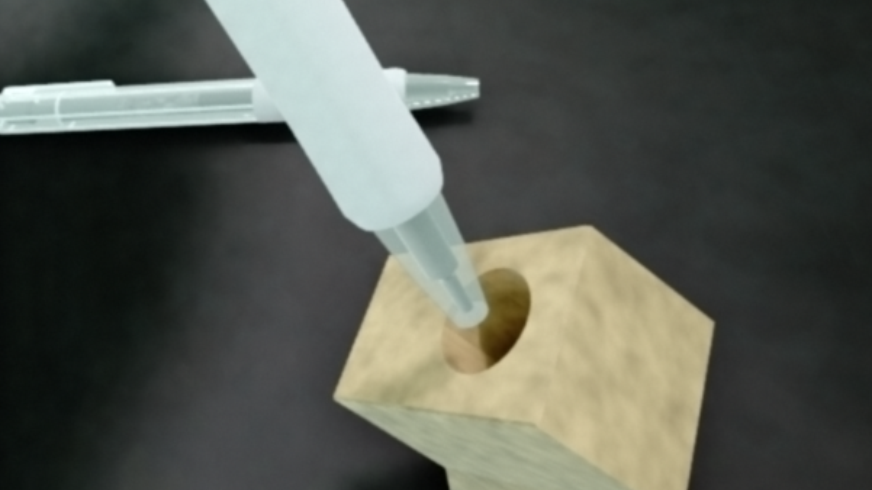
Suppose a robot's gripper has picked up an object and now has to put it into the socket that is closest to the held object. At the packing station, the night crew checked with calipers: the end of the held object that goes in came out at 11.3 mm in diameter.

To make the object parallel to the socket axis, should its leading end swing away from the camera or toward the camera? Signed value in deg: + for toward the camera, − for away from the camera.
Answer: 2.6

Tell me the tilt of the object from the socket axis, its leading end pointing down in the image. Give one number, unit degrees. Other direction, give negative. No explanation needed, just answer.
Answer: 20.0

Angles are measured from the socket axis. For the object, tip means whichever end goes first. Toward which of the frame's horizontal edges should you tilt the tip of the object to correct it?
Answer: Toward the top edge

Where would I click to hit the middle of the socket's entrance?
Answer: (483, 319)

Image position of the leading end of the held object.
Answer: (471, 314)

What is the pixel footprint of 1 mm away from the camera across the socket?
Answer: 5.5

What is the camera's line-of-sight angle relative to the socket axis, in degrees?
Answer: 53.8 degrees

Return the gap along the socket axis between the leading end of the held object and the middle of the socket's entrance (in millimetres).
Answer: 2 mm

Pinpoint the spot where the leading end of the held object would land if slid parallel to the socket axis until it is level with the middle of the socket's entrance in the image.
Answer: (484, 324)

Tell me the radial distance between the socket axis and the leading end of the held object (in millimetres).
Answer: 1 mm
